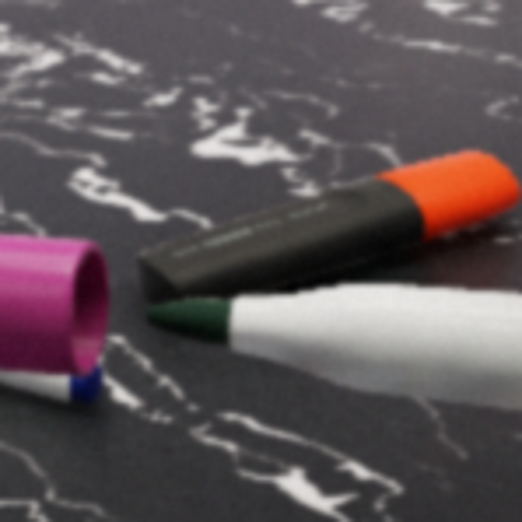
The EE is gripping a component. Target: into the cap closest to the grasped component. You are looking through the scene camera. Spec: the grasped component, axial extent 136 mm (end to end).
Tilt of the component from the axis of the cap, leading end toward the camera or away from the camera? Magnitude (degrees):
Toward, 4°
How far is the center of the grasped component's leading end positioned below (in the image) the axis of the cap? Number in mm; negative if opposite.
0
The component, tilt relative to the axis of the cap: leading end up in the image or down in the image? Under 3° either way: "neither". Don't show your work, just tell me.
neither
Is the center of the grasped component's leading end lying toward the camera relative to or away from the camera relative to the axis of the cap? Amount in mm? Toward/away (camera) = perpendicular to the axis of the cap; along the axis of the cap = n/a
0 mm
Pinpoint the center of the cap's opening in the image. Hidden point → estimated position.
(90, 309)
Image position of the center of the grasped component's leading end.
(146, 315)
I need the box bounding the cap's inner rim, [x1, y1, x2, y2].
[72, 251, 106, 367]
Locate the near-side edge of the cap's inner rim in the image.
(72, 307)
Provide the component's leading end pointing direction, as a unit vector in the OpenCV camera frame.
[-0.95, -0.05, 0.31]
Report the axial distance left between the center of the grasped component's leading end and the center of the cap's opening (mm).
5 mm
